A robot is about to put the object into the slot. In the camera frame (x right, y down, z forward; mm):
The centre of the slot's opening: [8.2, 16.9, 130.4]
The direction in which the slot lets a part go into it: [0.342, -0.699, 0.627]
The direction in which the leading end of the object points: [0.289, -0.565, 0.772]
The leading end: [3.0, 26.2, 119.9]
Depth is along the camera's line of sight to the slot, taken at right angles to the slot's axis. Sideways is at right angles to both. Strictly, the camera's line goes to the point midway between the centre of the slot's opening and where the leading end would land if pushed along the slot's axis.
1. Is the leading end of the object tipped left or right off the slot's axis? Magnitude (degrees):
left, 1°
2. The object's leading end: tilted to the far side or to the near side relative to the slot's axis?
far side
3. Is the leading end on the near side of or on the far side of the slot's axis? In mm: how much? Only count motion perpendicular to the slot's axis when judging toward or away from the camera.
near side, 1.6 mm
